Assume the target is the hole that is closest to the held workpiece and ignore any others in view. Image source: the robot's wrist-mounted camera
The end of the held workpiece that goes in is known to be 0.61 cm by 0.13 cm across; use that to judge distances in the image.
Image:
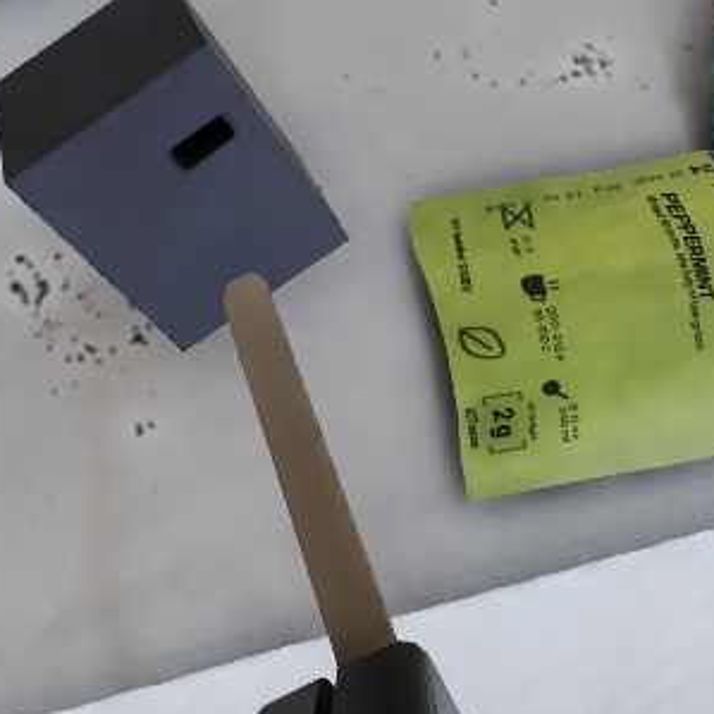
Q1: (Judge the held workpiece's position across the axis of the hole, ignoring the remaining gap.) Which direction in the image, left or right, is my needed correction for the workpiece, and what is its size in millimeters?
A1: Right, 2.8 mm

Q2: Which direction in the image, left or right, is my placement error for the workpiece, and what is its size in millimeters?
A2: Left, 2.8 mm

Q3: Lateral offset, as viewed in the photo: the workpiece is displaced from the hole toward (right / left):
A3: Left

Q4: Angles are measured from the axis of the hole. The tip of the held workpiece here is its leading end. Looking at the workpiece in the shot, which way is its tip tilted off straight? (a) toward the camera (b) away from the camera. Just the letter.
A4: a

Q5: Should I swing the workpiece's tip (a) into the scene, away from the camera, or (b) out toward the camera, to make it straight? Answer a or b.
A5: a
